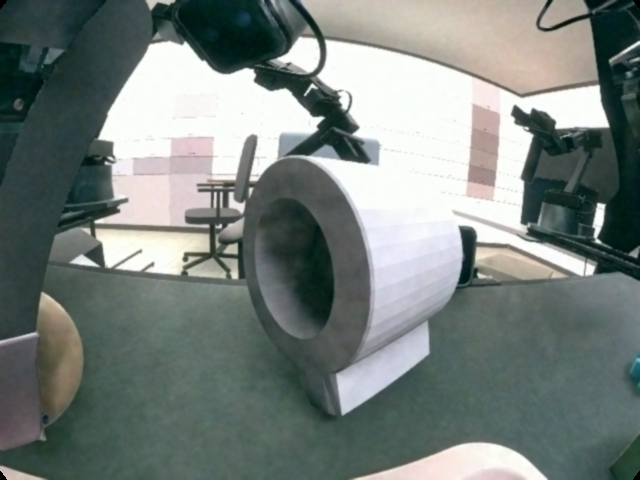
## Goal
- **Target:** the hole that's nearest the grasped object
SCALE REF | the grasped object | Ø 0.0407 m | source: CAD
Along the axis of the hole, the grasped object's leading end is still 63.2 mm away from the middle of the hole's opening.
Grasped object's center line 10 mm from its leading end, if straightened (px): [47, 339]
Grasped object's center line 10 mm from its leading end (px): [48, 345]
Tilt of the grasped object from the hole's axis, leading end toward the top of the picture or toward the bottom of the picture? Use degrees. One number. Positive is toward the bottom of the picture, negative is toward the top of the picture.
-9
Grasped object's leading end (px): [77, 335]
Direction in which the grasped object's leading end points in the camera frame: [0.71, -0.24, 0.66]
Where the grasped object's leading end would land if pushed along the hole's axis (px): [278, 296]
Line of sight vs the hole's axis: 59°
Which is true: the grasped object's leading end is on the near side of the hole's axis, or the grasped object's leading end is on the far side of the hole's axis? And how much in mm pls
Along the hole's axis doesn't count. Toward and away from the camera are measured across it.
Far side, 8.4 mm
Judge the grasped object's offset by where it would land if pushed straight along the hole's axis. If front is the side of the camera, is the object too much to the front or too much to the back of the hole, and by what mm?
Too much to the back, 8.4 mm.
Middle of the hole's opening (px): [286, 269]
